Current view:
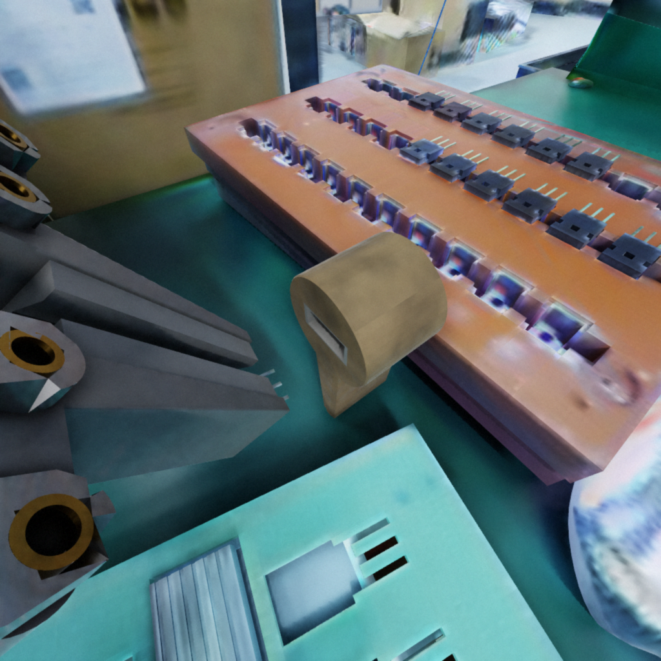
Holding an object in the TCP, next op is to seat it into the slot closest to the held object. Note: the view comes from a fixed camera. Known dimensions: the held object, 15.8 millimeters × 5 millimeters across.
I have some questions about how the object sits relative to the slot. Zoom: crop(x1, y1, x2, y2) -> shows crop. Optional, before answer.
crop(220, 280, 390, 450)
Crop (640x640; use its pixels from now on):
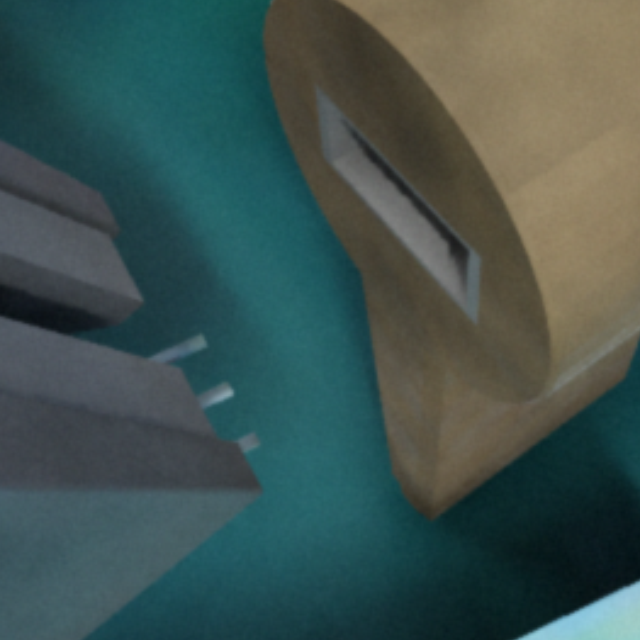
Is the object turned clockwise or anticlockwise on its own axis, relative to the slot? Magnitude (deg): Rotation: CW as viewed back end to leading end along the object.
4 degrees clockwise
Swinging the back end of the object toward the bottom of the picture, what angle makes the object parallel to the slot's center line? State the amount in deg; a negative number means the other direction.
+8
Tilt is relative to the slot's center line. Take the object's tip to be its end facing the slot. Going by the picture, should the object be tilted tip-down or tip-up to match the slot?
tip-up
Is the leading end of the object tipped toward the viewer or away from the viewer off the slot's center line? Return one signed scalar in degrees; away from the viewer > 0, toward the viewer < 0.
-1
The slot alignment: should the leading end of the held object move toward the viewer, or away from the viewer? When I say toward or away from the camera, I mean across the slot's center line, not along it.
toward
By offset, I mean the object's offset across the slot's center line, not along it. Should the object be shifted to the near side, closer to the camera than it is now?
Yes
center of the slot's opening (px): (394, 203)
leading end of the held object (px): (230, 388)
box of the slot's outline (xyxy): [324, 98, 468, 310]
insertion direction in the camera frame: [0.80, -0.49, 0.35]
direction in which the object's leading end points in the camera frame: [0.86, -0.38, 0.34]
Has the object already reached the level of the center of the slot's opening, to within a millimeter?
no
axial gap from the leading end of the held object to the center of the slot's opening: 18.4 mm
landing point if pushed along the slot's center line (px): (395, 281)
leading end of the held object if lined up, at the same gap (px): (212, 316)
